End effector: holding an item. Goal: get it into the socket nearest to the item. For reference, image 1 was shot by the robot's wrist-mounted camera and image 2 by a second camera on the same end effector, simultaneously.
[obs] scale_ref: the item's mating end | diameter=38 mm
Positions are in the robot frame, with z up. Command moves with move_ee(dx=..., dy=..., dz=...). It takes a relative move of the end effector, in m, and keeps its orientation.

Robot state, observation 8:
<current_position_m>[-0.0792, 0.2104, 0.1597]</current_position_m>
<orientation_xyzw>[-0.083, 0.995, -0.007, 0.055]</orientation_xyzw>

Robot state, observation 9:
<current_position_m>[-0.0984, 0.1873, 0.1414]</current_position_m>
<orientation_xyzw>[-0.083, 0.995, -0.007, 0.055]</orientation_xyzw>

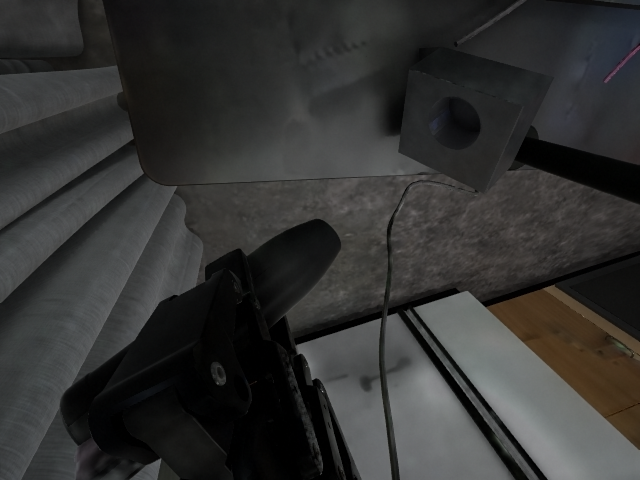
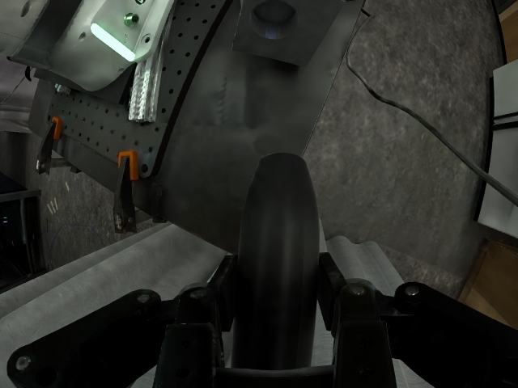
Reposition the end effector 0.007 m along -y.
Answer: move_ee(dx=0.0000, dy=-0.0070, dz=0.0000)
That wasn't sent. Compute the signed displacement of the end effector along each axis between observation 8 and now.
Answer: [-0.0192, -0.0231, -0.0183]
